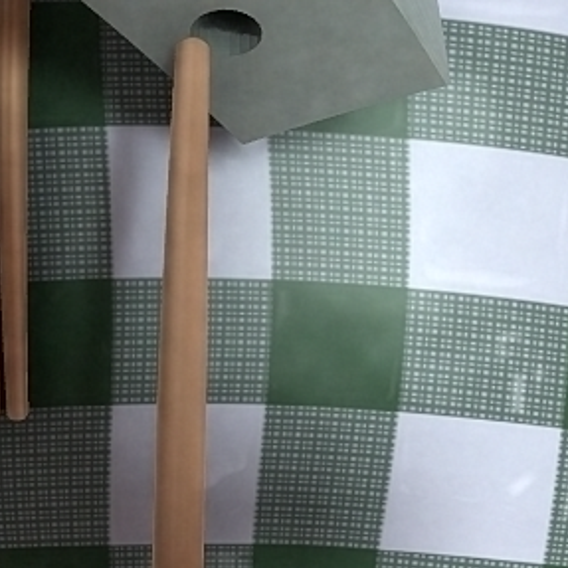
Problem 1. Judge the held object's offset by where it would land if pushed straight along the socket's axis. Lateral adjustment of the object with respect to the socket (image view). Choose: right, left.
Right
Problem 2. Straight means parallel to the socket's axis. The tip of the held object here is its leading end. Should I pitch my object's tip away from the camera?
Yes.
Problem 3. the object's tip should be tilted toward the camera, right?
no
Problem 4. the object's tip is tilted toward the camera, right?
yes
